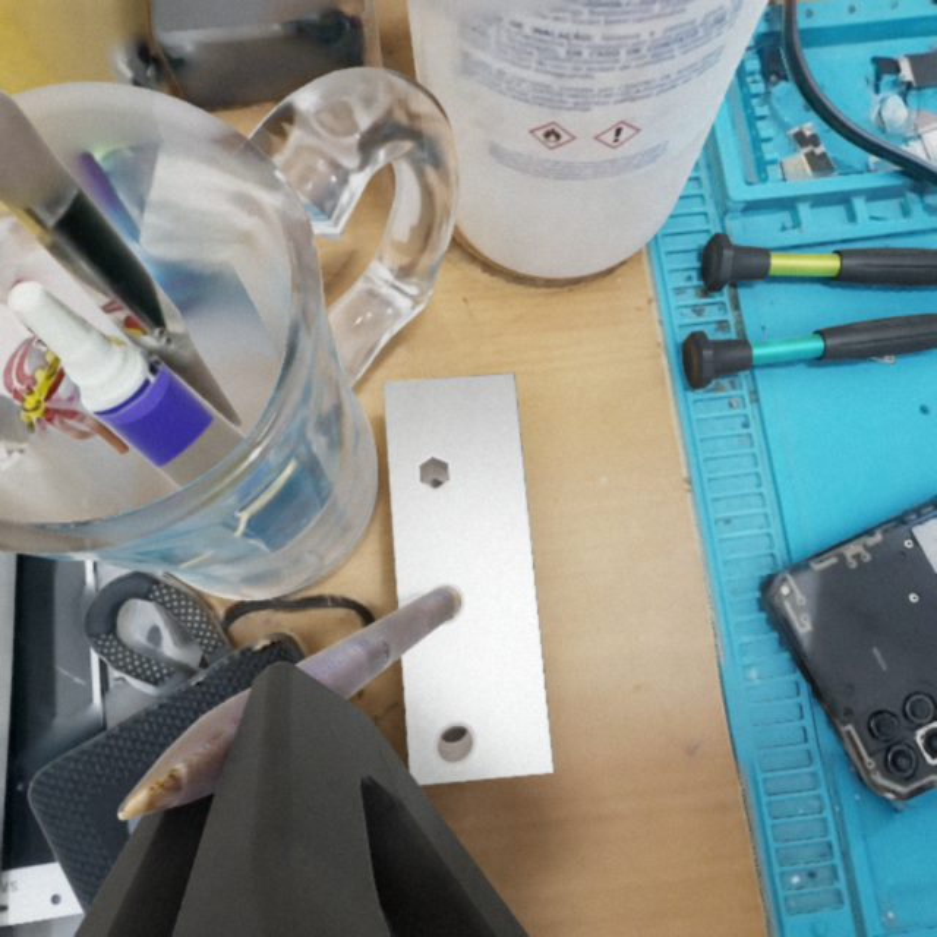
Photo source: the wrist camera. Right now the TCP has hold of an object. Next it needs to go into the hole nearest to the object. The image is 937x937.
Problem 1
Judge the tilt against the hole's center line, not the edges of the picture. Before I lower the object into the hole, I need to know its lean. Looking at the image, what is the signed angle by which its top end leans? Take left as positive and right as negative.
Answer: 11°
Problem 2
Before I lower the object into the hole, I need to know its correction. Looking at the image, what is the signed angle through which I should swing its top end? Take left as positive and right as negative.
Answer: -11°
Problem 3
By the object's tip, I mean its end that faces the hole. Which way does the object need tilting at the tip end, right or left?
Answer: Left
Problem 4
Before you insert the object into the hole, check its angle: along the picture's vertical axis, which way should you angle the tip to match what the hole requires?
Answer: Down
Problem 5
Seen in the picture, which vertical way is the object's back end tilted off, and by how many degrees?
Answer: Down, 8°
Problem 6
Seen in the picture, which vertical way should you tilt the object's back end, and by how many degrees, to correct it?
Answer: Up, 8°
